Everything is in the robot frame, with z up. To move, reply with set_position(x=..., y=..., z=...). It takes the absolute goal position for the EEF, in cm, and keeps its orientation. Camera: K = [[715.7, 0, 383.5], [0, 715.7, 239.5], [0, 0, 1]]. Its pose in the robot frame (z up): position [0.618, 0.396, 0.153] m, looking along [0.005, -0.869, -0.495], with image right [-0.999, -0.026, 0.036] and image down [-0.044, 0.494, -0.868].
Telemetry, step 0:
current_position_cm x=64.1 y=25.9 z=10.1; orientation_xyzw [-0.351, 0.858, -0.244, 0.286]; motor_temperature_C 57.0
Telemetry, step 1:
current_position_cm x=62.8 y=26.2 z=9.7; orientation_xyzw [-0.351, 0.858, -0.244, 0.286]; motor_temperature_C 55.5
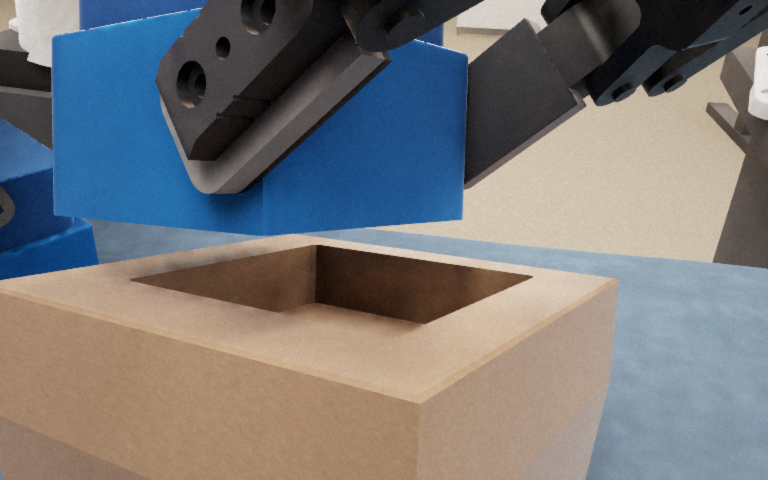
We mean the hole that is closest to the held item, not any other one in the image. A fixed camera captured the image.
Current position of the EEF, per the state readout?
x=62.8 y=26.2 z=9.7
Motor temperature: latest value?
55.5 C
